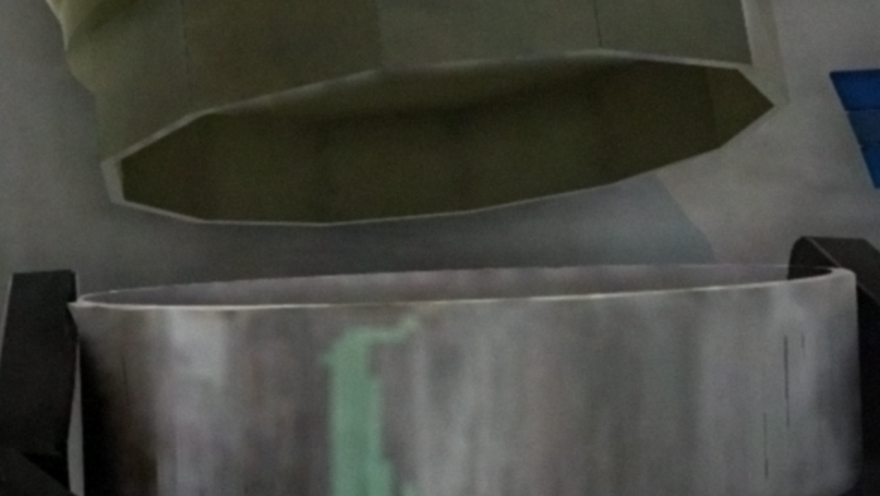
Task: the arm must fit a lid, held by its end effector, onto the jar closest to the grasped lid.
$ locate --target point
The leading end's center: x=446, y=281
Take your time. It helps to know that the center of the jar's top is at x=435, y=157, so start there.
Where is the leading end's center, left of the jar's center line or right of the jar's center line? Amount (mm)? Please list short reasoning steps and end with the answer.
Leading end at x=446, y=281, jar at x=435, y=157
Gap along the axis ≈ 12.6 mm
Pushed straight on, it lands at x=430, y=157
Its miss has a component of 4.3 px left
Scale that way ≈ 10.01 px/mm
Offset = 4.3 / 10.01 = 0.4 mm
Final answer: left, 0.4 mm
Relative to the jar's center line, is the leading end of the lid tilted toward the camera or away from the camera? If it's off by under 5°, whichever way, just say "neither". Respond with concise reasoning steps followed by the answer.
Leading end at x=446, y=281
10 mm back along its center line: x=451, y=383
If it were straight, that would be at x=459, y=383
The difference has a component of 1.2 px away from the camera
At about 0.72 px/mm, that's 1.2 / 0.72 = 1.7 mm
Its tail end leans asin(1.7 / 10) = 10° that way, so its leading end points toward the camera
Final answer: toward
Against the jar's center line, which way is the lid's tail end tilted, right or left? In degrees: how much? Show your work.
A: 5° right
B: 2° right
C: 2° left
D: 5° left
Leading end at x=446, y=281
10 mm back along its center line: x=451, y=383
If it were straight, that would be at x=459, y=383
The difference has a component of 7.9 px left
At about 10.31 px/mm, that's 7.9 / 10.31 = 0.8 mm
Its tail end leans asin(0.8 / 10) = 5° that way, so its leading end points right
Final answer: D
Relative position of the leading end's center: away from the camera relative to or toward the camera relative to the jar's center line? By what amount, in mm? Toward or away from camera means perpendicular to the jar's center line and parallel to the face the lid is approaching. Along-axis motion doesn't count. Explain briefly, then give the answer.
Leading end at x=446, y=281, jar at x=435, y=157
Gap along the axis ≈ 12.6 mm
Pushed straight on, it lands at x=430, y=157
Its miss has a component of 1.1 px toward the camera
Scale that way ≈ 2.07 px/mm
Offset = 1.1 / 2.07 = 0.5 mm
Final answer: toward, 0.5 mm
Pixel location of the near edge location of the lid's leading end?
x=441, y=299
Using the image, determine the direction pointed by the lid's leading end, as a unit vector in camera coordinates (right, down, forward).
[-0.04, -1.00, 0.06]
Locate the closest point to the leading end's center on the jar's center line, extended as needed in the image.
x=451, y=281
